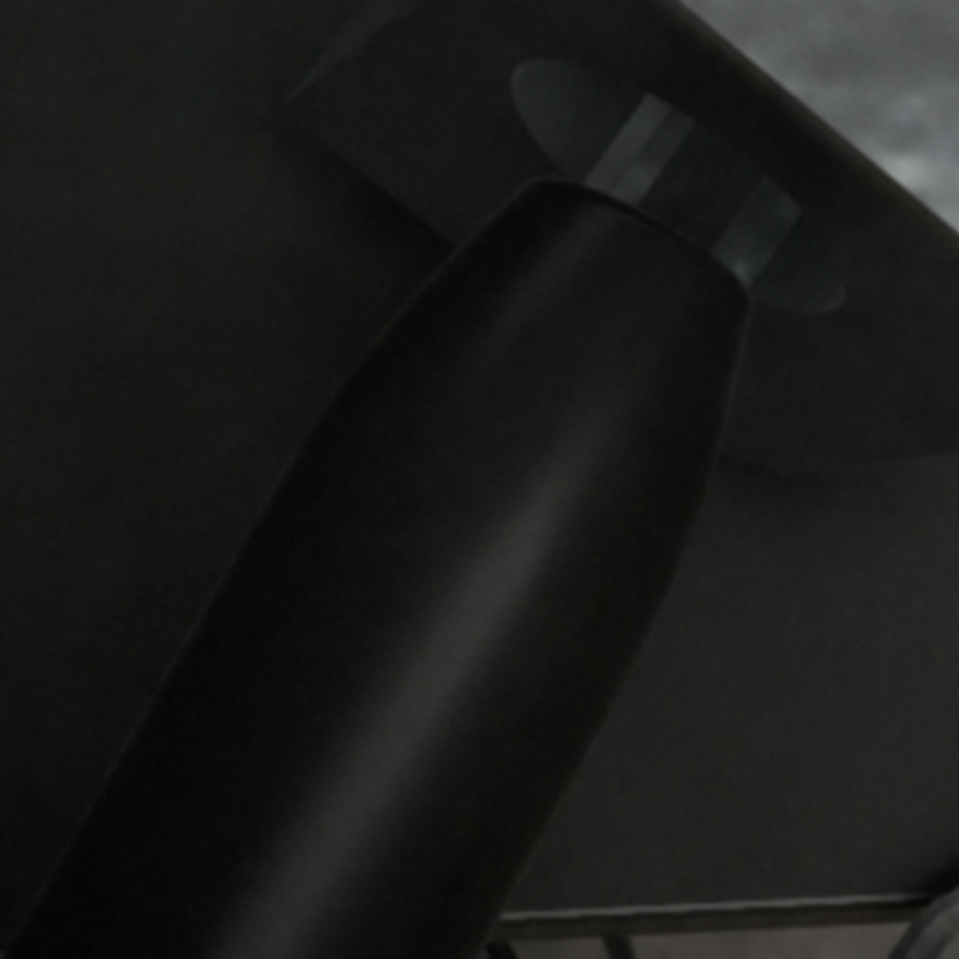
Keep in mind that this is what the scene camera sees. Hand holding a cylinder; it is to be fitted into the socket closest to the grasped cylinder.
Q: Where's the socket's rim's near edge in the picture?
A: (715, 134)
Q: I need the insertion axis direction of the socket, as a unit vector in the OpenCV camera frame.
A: [0.55, -0.79, 0.28]
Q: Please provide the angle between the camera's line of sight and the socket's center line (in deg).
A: 71.5°
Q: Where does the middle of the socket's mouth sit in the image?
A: (676, 190)
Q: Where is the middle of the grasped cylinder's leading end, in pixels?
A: (647, 232)
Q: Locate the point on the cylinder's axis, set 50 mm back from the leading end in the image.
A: (391, 683)
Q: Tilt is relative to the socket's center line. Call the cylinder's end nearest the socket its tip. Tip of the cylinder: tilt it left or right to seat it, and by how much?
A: Right by 5.7°
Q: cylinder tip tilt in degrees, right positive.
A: -5.7
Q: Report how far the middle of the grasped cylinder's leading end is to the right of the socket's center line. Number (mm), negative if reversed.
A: 0.1
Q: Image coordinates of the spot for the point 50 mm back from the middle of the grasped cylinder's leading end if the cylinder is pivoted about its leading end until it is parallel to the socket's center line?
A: (349, 653)
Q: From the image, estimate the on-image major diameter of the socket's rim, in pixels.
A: 400 px
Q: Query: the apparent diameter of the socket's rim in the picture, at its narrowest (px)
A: 127 px
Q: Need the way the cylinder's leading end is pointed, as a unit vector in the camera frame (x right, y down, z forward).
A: [0.48, -0.86, 0.14]
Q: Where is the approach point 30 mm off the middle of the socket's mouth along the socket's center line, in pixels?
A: (502, 434)
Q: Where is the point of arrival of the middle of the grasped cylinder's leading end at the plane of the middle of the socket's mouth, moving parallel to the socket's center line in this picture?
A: (676, 191)
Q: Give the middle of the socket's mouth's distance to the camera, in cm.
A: 27.2 cm
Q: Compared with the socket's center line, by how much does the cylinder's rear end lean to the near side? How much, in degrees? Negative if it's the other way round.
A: -8.1
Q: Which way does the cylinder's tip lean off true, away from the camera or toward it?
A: Toward
